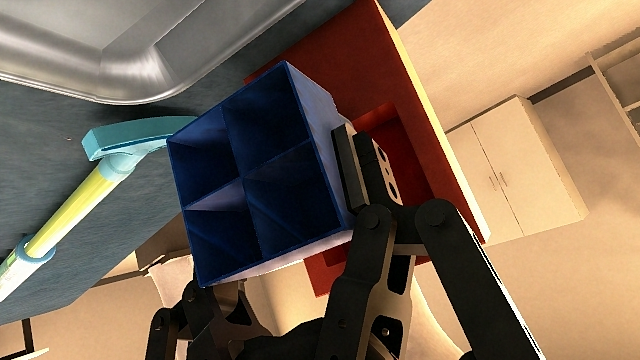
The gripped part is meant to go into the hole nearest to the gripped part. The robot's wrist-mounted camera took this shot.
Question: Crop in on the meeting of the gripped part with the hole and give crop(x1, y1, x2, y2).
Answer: crop(220, 30, 540, 350)
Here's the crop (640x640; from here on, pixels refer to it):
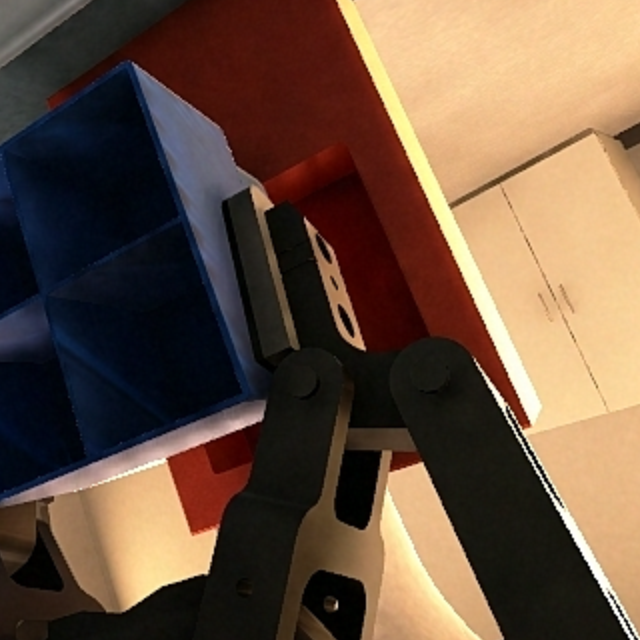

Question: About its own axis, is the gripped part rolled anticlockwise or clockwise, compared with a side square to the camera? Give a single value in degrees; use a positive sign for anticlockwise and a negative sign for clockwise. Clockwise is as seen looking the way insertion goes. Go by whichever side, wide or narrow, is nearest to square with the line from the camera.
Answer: 32

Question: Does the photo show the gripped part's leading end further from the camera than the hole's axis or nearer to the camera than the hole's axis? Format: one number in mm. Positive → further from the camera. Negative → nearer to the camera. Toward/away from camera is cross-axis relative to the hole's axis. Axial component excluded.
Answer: 19.6

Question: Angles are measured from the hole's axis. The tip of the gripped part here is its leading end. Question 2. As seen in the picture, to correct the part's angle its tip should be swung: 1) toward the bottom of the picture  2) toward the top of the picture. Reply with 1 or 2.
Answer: 2

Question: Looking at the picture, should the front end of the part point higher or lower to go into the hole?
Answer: higher

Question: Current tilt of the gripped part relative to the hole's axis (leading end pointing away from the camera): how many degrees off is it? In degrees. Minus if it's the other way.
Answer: 1
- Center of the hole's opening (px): [277, 313]
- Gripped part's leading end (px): [193, 319]
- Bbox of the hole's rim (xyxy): [136, 139, 454, 475]
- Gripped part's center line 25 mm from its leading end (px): [142, 310]
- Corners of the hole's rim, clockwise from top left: [136, 252], [344, 139], [454, 389], [214, 475]
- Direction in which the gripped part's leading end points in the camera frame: [0.45, 0.10, 0.88]
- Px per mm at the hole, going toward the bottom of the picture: 4.0
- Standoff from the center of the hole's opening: 7.6 mm
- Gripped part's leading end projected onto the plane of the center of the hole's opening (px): [207, 320]
